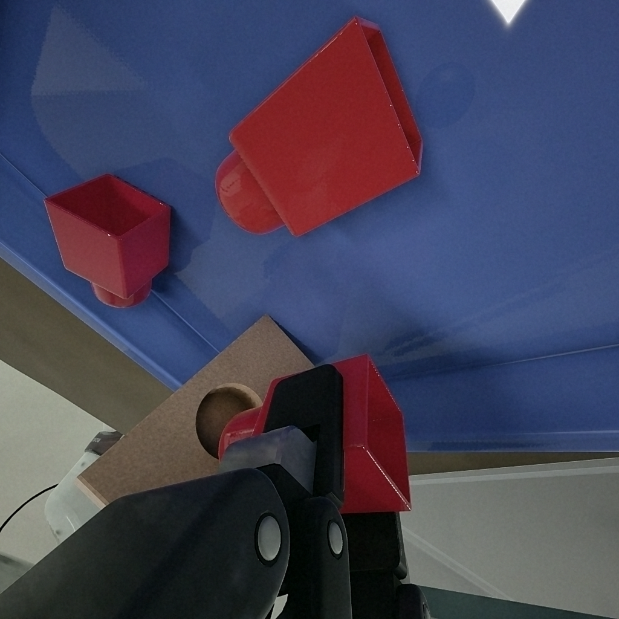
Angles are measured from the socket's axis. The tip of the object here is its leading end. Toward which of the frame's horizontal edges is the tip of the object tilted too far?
Toward the top edge

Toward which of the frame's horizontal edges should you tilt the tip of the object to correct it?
Toward the bottom edge

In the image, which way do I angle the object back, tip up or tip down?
Tip down

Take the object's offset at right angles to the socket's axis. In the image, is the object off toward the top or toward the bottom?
Bottom

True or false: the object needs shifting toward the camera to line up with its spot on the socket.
False

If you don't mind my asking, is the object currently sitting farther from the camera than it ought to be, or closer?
closer

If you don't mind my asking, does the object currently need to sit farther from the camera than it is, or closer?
farther

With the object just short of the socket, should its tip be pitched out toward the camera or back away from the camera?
Back away from the camera
